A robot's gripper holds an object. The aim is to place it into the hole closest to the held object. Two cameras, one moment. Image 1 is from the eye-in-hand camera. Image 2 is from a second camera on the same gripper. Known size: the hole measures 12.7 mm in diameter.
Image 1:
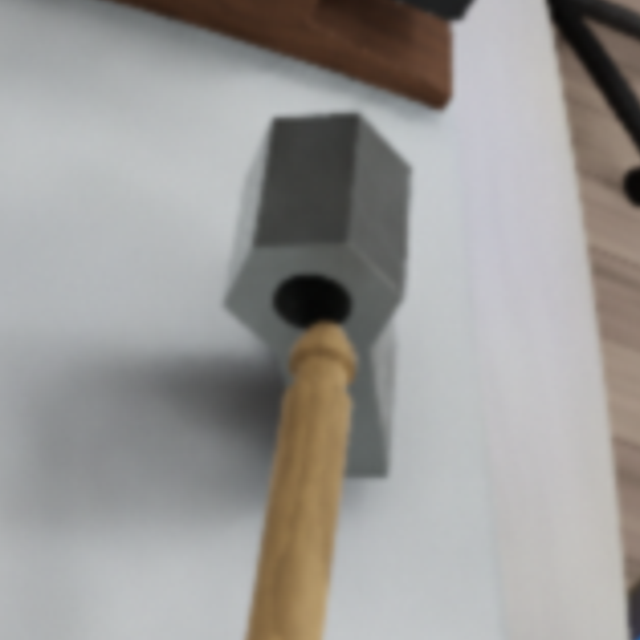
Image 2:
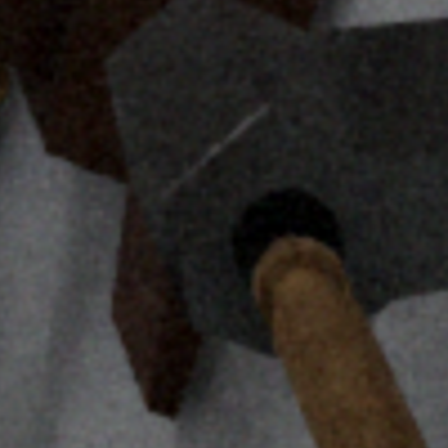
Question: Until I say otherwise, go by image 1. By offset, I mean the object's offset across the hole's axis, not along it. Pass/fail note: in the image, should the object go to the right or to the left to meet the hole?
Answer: To the left

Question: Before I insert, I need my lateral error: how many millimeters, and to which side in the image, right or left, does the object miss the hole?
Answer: 3 mm, right

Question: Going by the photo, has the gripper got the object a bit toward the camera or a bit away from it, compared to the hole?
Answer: A bit toward the camera, 2 mm.

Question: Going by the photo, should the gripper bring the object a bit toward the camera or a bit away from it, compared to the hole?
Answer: A bit away from the camera, 2 mm.
